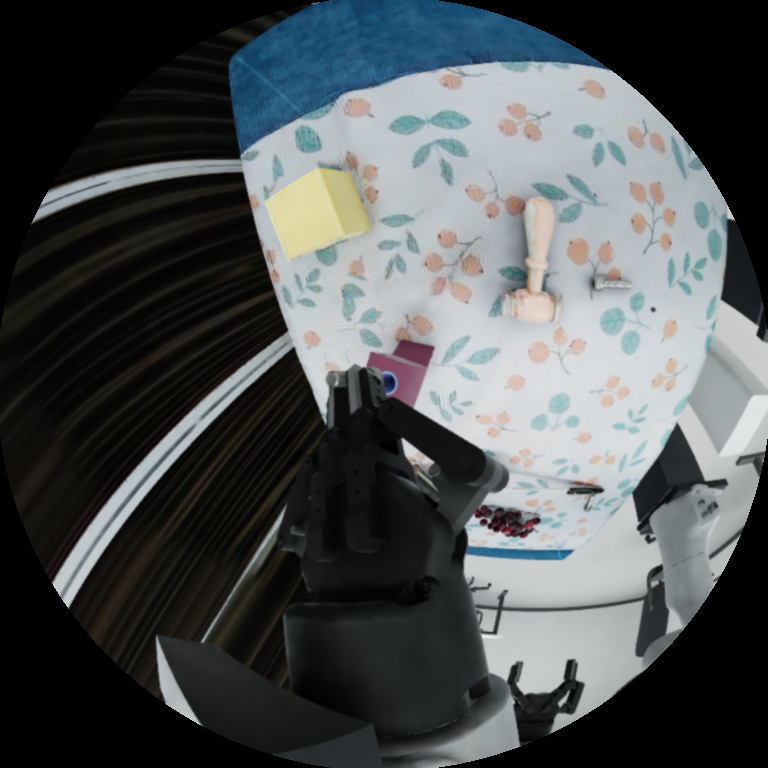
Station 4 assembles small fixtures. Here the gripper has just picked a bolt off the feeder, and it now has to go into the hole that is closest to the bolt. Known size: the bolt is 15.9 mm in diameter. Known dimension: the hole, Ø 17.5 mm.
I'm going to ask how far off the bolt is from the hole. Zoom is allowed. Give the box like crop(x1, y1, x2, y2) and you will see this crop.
crop(320, 310, 440, 430)
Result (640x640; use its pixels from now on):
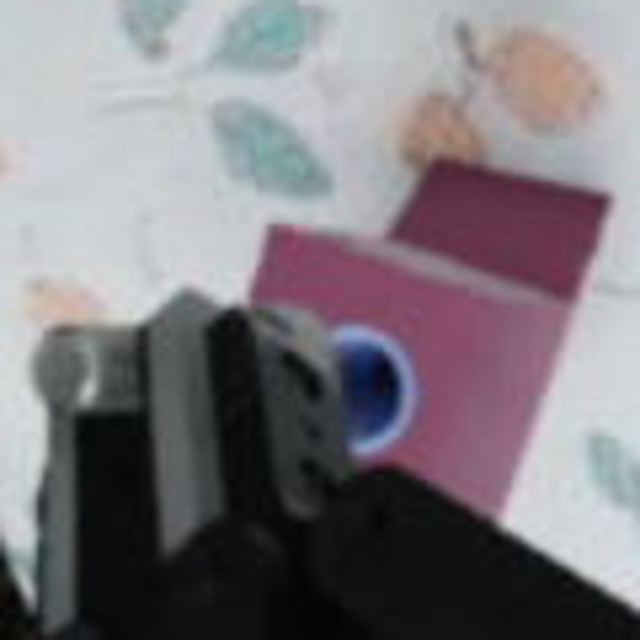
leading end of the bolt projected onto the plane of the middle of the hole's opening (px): (401,355)
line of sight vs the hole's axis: 23°
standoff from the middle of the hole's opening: 42.7 mm
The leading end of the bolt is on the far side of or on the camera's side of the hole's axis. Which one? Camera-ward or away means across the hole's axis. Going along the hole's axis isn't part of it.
camera's side
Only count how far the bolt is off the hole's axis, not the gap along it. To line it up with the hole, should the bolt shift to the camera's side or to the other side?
the other side
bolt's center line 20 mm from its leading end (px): (210,365)
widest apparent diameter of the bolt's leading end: 116 px
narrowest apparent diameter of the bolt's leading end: 100 px
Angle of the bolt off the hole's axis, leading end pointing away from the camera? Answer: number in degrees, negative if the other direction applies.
-5
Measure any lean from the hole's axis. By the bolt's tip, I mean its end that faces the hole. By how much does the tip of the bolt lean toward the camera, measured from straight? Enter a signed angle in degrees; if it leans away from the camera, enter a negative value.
5°
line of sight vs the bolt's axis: 30°
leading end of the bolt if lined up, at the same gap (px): (235,404)
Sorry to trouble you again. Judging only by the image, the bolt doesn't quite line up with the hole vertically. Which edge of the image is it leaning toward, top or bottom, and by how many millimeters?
Top, 5.0 mm
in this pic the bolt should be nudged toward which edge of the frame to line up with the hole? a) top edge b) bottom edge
b
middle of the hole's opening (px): (354,390)
